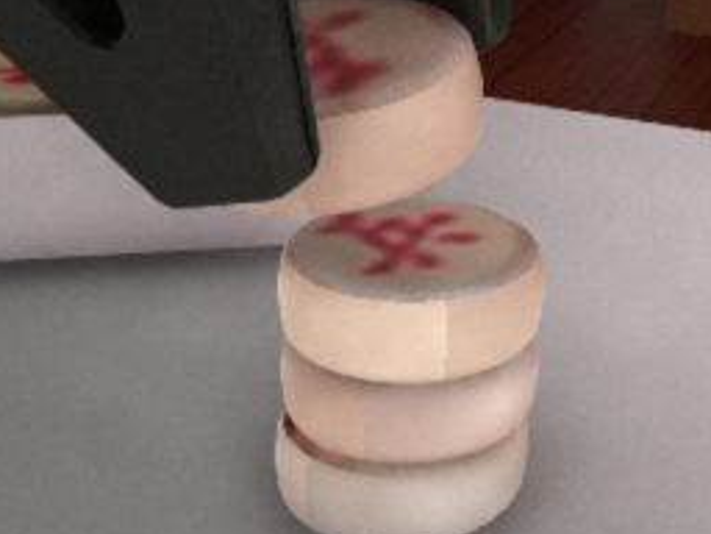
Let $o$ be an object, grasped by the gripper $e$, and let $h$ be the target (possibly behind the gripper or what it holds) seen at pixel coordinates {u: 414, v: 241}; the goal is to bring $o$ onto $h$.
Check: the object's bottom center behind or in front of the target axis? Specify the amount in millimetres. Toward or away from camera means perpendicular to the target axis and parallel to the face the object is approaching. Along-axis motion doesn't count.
12 mm in front
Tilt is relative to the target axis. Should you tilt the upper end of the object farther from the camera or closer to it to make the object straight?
farther
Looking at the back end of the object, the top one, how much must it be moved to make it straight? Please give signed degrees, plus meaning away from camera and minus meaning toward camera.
+8°
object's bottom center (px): (335, 145)
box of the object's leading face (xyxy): [180, 79, 483, 225]
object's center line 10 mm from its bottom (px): (318, 44)
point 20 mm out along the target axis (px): (417, 55)
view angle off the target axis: 65 degrees
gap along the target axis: 15 mm
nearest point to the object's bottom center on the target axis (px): (416, 102)
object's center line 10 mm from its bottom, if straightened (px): (334, 38)
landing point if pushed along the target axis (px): (337, 297)
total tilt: 11 degrees
